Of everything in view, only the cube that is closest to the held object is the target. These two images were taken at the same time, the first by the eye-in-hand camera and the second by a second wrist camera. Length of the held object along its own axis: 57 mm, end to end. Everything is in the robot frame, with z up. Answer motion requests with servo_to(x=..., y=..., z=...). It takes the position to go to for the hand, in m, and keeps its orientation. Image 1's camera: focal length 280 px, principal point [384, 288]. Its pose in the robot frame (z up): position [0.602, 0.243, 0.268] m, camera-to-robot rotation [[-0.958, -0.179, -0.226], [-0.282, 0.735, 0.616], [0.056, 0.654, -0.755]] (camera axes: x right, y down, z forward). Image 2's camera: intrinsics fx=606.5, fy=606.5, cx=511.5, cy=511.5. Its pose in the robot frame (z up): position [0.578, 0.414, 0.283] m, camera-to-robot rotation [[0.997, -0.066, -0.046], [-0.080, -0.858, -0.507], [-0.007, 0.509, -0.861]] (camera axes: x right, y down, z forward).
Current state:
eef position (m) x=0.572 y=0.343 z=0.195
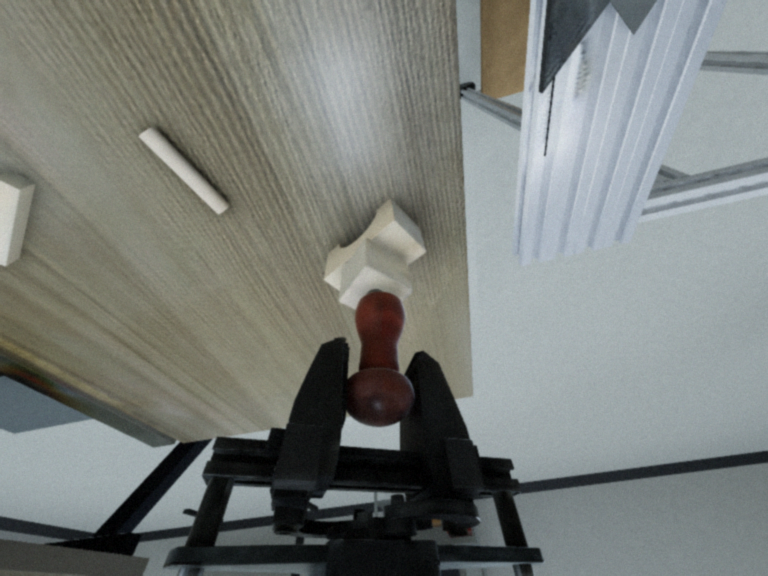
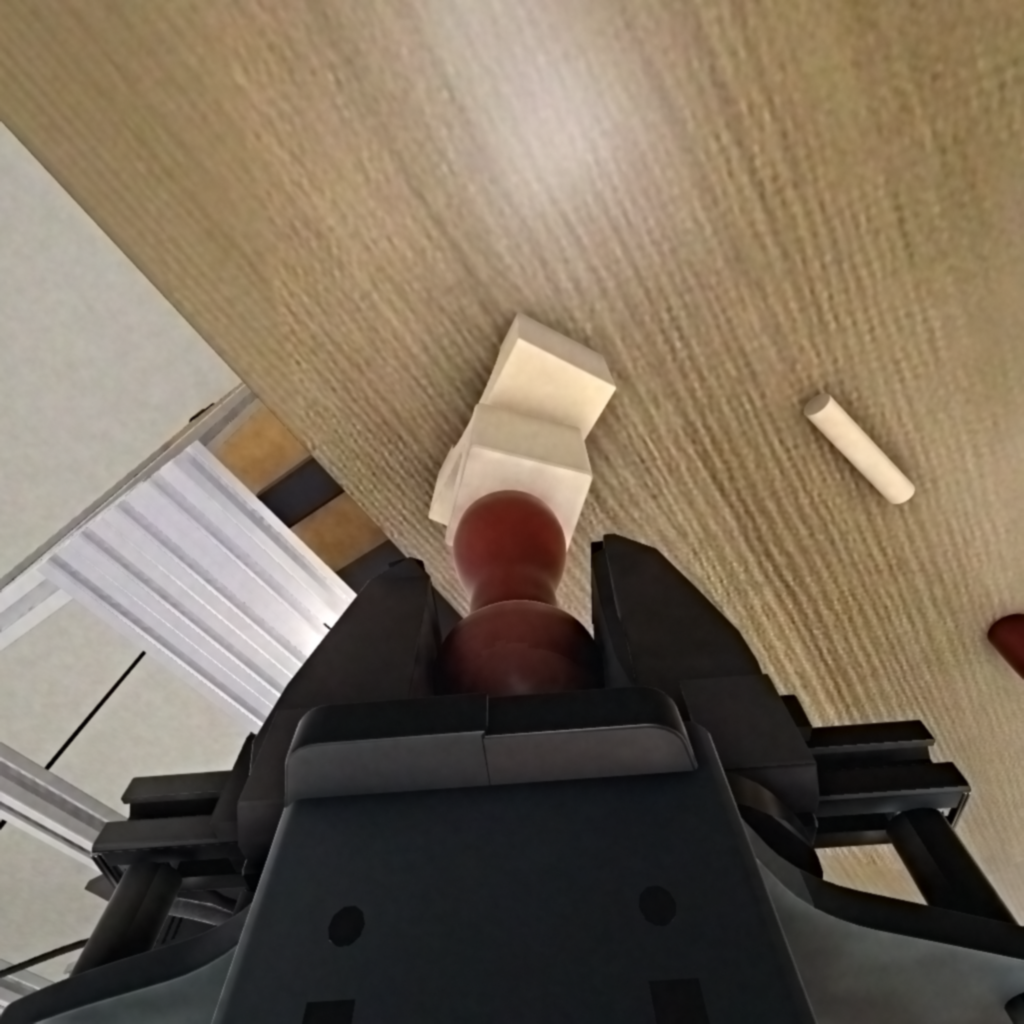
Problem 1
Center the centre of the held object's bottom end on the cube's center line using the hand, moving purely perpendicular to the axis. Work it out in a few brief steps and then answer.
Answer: Now at x=0.572 y=0.343 z=0.195
Move by x=0.002 y=0.001 z=0.000
x: 0.572 + 0.002 = 0.574
y: 0.343 + 0.001 = 0.344
z: 0.195 + 0.000 = 0.195
So: servo_to(x=0.574, y=0.344, z=0.195)

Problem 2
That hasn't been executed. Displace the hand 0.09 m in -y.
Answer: servo_to(x=0.572, y=0.253, z=0.195)
